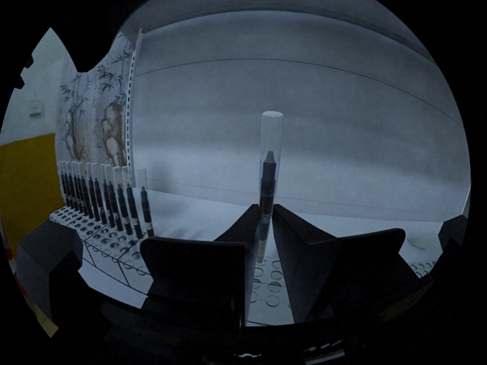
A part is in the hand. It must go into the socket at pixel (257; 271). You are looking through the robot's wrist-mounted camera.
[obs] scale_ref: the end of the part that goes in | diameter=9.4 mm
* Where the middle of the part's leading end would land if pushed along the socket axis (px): (258, 267)
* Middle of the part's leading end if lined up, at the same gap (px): (258, 263)
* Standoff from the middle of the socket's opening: 1.11 cm
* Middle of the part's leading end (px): (259, 259)

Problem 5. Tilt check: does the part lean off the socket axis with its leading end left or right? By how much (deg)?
0 degrees
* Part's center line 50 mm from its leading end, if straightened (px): (265, 214)
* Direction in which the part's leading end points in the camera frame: [0.02, 0.79, 0.61]

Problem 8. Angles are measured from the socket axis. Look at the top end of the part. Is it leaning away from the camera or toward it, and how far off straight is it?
Toward the camera, 20 degrees
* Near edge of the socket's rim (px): (256, 275)

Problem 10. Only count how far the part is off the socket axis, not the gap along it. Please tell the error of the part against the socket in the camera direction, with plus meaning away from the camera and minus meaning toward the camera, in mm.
+5.9 mm

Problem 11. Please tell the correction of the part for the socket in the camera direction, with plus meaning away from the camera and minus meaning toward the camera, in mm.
-5.9 mm
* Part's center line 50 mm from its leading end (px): (263, 229)
